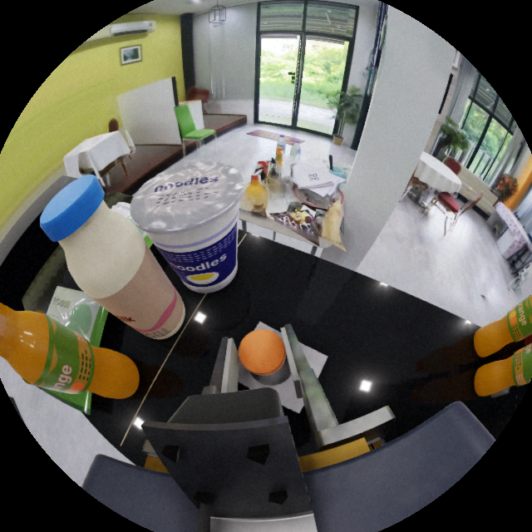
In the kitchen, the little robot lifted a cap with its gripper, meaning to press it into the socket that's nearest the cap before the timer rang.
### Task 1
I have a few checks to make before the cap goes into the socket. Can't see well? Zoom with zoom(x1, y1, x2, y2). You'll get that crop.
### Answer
zoom(220, 310, 320, 410)
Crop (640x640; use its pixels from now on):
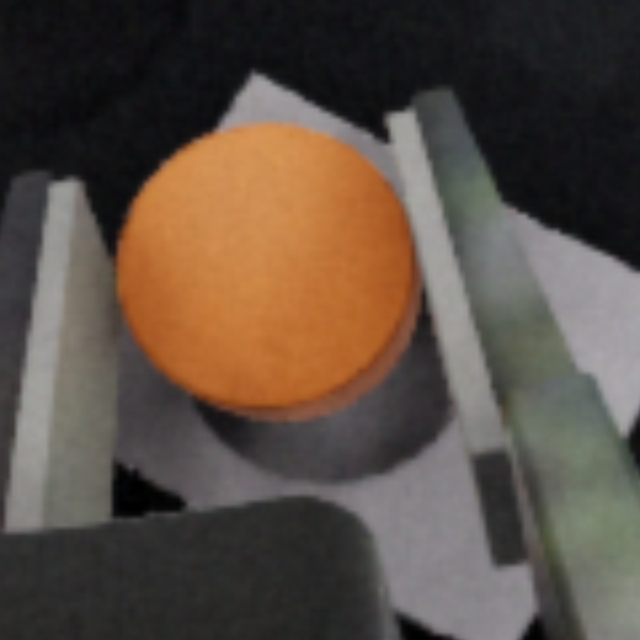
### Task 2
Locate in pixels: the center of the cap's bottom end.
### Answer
(282, 288)
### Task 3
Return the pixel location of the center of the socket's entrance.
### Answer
(329, 339)
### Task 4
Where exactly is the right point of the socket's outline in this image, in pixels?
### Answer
(477, 336)
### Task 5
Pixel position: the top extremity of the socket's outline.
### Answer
(327, 198)
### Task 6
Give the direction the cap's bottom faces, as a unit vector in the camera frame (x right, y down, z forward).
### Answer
[0.11, 0.57, 0.82]
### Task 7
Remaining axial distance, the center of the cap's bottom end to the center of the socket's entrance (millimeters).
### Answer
Hard to tell from nearly end-on: roughly 3 to 20 mm. A look from the side would settle it.
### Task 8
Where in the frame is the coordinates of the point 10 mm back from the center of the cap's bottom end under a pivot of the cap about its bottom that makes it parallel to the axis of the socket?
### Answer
(285, 274)
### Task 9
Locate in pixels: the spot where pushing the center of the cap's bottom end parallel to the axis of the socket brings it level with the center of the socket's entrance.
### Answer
(281, 295)
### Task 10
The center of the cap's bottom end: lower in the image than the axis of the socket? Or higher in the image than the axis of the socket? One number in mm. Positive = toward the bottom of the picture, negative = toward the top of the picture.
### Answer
-5.5
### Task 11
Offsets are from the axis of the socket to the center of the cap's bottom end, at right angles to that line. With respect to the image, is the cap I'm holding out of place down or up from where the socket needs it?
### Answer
up
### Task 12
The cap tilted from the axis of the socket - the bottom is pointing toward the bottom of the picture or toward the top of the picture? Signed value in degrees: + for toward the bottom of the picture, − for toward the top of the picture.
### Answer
0.1
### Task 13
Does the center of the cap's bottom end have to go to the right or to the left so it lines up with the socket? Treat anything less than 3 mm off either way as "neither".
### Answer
Right
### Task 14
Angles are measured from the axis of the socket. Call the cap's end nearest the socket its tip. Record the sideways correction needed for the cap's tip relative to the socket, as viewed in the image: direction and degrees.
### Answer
Left, 8.8°
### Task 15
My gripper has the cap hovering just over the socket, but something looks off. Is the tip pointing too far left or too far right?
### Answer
Too far right.
